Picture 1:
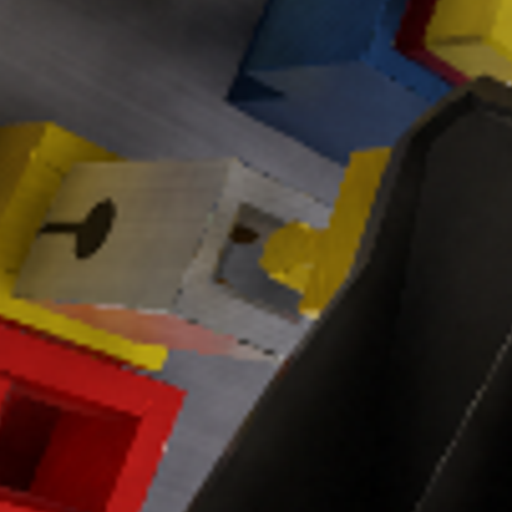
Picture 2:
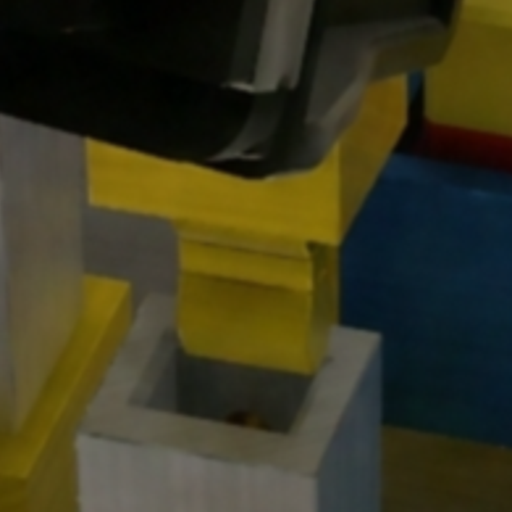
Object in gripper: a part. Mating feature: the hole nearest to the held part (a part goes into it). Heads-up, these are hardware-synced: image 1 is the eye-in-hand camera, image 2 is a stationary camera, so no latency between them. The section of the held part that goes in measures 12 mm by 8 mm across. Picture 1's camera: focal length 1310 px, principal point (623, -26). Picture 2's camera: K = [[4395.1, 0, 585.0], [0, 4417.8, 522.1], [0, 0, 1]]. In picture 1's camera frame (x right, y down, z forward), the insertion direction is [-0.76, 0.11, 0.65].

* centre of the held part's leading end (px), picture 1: (299, 266)
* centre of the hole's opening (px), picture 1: (270, 264)
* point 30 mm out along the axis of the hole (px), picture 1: (418, 273)
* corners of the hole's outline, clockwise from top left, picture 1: (242, 205), (325, 246), (297, 320), (211, 283)
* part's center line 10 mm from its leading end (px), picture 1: (345, 264)
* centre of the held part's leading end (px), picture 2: (256, 353)
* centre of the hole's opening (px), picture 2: (230, 380)
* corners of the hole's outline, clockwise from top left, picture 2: (170, 331), (326, 359), (291, 431), (133, 402)
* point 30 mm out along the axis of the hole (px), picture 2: (224, 100)
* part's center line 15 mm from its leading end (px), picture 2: (251, 209)
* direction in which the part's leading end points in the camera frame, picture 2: [-0.02, 0.80, 0.60]
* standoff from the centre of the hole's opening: 0.0031 m
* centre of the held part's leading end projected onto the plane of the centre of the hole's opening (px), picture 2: (256, 381)
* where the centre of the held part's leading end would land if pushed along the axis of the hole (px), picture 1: (285, 265)

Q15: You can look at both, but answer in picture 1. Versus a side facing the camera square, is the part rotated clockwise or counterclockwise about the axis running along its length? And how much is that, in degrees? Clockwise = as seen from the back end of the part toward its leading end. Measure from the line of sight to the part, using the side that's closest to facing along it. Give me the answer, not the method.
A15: clockwise, 23 deg

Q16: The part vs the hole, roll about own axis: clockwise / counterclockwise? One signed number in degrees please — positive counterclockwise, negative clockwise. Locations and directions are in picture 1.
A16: -1

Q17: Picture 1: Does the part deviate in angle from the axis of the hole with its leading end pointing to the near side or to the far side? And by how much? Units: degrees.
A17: far side, 1 deg

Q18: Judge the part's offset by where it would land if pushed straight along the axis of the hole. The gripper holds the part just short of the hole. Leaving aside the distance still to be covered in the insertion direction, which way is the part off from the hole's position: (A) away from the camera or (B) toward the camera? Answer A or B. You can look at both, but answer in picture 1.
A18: A

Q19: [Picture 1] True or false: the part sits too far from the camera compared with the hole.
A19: True

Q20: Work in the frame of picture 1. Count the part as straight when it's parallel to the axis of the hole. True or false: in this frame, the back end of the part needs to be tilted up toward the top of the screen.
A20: False

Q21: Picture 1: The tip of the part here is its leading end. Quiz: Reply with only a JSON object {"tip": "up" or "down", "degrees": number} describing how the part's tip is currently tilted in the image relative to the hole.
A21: {"tip": "down", "degrees": 3}

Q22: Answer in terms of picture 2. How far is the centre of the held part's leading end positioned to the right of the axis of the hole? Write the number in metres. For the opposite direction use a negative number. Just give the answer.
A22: 0.0023
